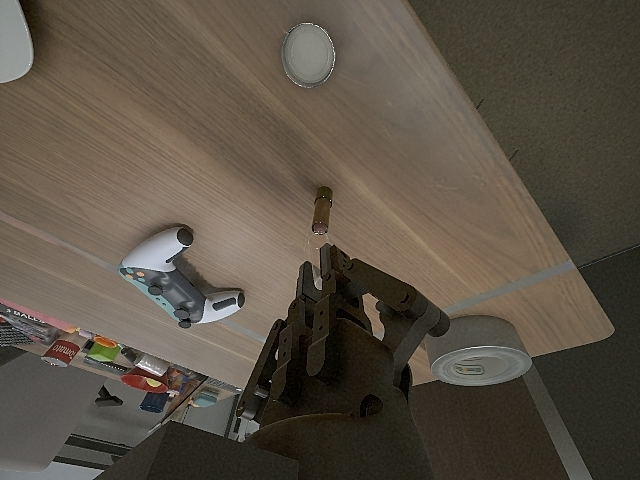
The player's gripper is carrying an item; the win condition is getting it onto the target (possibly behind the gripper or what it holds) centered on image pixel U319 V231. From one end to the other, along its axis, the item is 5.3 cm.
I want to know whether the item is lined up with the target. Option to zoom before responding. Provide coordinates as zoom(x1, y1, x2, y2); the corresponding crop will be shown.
zoom(280, 200, 380, 300)
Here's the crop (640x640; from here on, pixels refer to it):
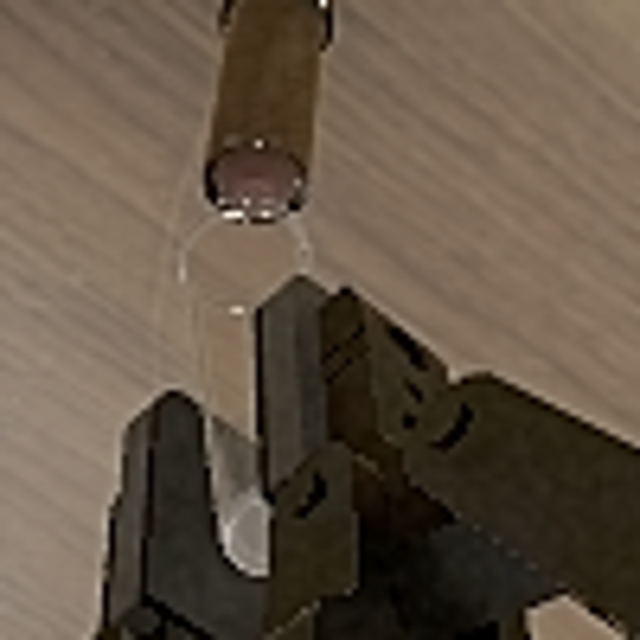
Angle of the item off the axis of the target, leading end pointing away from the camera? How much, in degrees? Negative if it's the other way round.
5
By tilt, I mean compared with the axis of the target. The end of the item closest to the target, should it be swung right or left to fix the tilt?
It should be swung right.
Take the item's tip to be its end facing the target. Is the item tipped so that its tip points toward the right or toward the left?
Its tip points toward the left.
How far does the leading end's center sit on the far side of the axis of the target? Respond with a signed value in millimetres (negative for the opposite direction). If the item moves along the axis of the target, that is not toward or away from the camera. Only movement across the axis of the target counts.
6
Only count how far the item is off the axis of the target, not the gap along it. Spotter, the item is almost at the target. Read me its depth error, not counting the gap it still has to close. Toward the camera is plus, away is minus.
-6 mm
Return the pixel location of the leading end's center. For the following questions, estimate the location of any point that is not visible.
(243, 249)
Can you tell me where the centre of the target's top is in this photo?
(253, 199)
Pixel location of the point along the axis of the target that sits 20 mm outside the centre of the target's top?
(240, 299)
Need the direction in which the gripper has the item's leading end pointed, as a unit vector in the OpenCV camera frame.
[-0.12, -0.61, 0.78]
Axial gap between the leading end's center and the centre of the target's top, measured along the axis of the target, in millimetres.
4 mm
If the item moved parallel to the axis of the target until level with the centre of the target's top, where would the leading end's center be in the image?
(245, 231)
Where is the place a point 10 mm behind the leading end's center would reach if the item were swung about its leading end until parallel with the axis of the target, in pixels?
(236, 299)
